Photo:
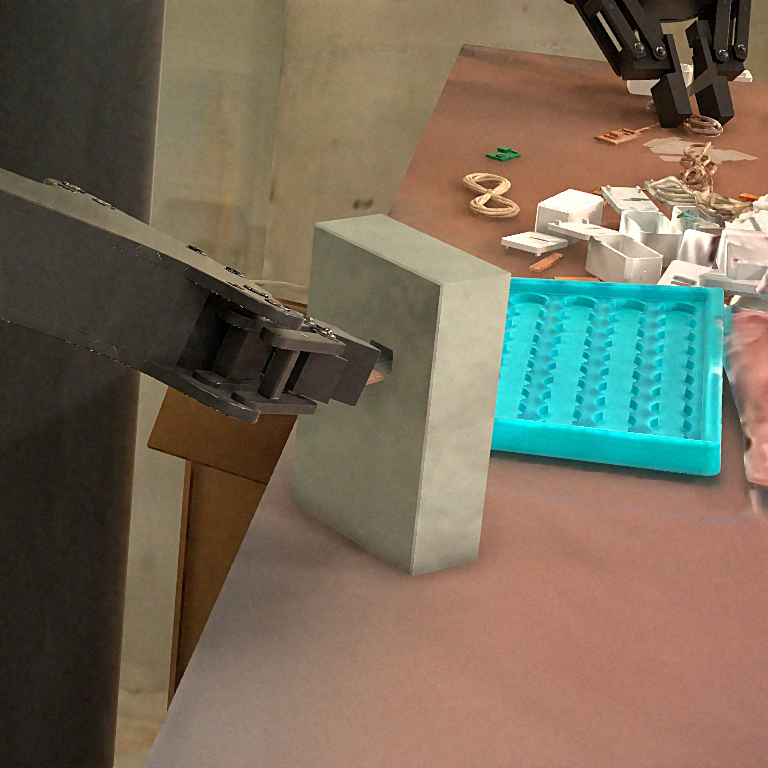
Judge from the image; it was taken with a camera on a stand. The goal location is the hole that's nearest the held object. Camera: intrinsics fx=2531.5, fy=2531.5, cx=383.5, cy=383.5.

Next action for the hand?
Swing the held object's back end 5° toward the top of the picture and 3° to the near side, pivoting on its leading end. Move the held object 4.1 mm toward the top of the picture. Then guide it straight in.

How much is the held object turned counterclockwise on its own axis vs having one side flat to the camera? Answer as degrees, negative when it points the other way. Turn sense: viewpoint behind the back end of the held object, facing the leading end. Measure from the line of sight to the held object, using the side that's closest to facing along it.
-31

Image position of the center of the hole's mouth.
(380, 357)

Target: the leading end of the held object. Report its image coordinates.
(378, 374)

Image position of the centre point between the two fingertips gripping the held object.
(354, 372)

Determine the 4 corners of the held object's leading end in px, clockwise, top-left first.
(373, 368), (384, 374), (383, 380), (373, 374)

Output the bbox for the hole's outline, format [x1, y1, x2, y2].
[367, 338, 393, 375]

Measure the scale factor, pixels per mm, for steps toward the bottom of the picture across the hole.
4.1

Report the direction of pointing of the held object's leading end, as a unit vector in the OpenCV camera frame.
[0.79, -0.23, 0.57]

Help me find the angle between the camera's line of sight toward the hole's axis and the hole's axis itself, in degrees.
53°

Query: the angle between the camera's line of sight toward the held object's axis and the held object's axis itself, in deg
56°

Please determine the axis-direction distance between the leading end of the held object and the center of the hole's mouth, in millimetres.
1.4 mm

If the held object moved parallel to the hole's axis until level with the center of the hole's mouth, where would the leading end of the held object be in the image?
(383, 373)

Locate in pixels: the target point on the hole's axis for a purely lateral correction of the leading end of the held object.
(376, 358)

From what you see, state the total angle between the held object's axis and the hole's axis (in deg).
5°
